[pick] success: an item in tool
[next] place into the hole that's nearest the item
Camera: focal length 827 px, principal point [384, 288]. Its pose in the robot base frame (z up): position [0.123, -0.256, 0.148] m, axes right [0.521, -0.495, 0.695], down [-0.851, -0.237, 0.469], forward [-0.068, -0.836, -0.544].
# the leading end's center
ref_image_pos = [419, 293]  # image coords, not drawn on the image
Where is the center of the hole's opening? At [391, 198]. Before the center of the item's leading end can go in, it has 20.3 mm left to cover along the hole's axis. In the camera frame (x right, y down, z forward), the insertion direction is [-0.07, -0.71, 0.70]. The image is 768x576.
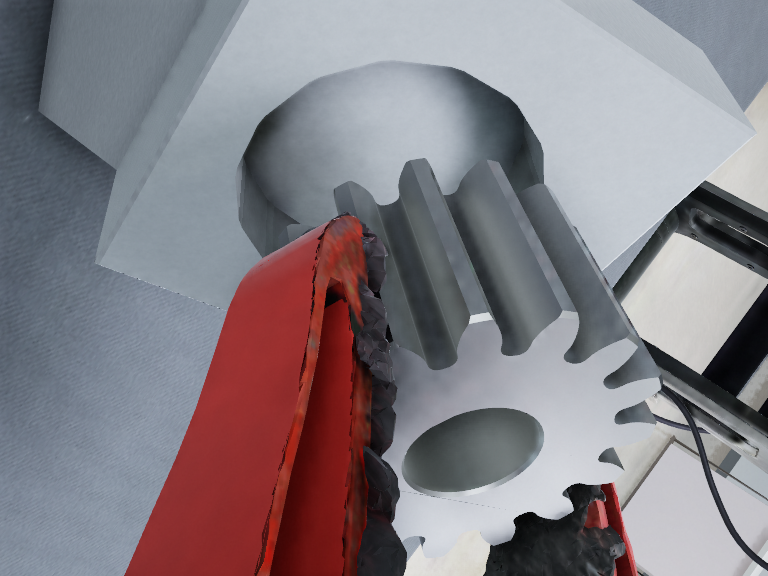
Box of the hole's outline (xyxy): [236, 62, 543, 305]
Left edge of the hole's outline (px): [238, 220]
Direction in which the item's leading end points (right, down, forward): [-0.20, -0.68, 0.71]
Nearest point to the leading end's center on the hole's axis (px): [404, 300]
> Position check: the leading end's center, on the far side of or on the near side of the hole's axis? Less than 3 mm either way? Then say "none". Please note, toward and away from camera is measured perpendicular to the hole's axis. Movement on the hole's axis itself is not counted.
none
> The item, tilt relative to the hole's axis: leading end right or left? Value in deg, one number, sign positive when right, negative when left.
-7
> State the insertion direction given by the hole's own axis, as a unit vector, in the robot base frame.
[0.52, -0.38, -0.77]
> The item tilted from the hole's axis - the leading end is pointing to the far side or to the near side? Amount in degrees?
1° to the far side
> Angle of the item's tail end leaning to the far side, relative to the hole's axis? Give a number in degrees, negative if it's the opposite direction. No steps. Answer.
-1
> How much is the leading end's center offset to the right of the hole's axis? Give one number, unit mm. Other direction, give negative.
2.0
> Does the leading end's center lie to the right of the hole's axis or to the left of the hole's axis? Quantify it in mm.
2.0 mm right
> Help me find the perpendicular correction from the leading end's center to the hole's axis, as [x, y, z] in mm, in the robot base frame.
[-1.7, 0.2, -1.3]
